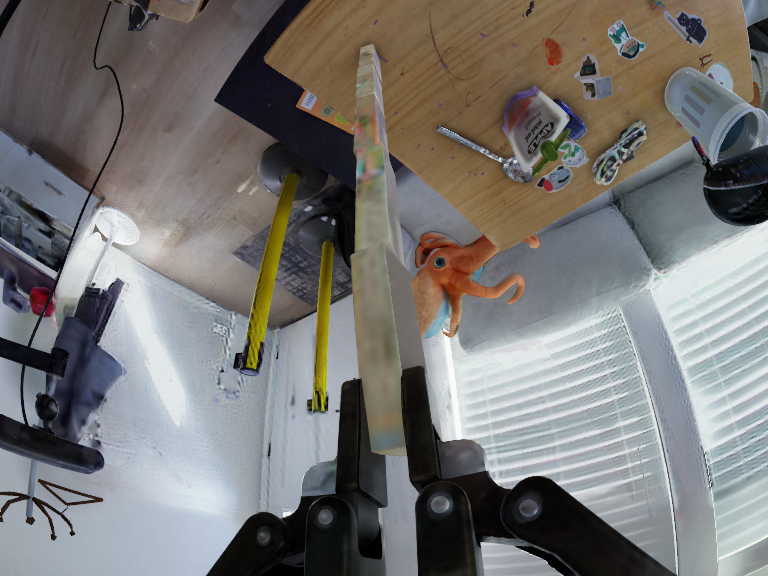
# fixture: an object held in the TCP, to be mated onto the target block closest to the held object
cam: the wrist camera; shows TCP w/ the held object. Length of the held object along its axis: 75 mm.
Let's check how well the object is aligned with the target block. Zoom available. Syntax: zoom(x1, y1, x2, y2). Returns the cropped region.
zoom(280, 140, 590, 450)
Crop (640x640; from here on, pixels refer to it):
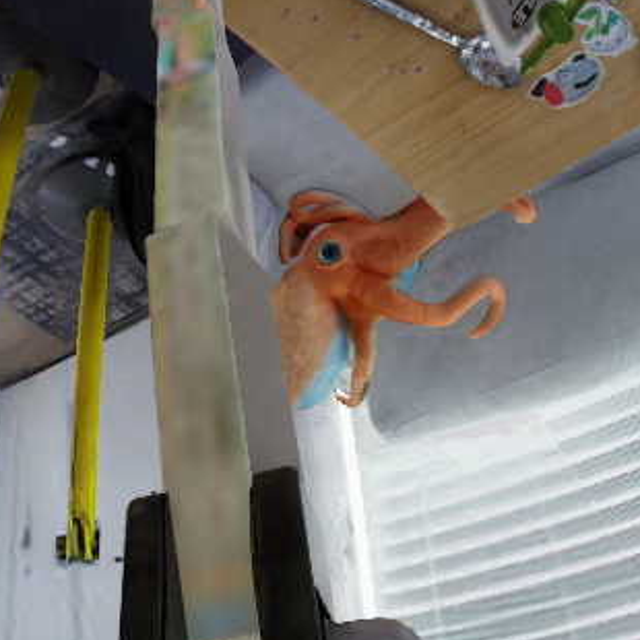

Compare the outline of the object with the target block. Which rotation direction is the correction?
Clockwise

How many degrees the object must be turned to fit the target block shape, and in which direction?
10° clockwise

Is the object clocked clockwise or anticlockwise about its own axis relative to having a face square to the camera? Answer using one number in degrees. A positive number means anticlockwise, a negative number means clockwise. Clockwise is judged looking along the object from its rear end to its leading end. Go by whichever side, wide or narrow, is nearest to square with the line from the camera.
24

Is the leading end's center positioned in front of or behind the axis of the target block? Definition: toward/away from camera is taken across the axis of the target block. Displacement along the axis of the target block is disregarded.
In front

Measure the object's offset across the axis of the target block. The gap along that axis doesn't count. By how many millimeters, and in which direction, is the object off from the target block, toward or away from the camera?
2.1 mm toward the camera

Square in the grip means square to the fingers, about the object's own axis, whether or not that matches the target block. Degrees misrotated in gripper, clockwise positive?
-11°

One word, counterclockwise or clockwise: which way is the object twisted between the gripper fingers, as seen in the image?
counterclockwise
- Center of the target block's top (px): (209, 258)
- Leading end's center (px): (208, 255)
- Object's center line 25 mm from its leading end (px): (221, 363)
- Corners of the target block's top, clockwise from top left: (152, 229), (227, 211), (261, 284), (194, 299)
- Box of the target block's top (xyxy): [152, 211, 261, 299]
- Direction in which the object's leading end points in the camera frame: [-0.10, -0.82, 0.57]
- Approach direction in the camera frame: [-0.04, -0.82, 0.57]
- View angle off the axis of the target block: 51 deg

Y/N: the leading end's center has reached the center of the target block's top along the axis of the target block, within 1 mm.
Yes
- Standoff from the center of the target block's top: 0.09 cm
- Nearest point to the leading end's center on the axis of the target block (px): (209, 262)
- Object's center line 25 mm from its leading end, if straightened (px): (214, 364)
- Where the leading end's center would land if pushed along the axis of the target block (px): (208, 252)
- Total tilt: 3 deg
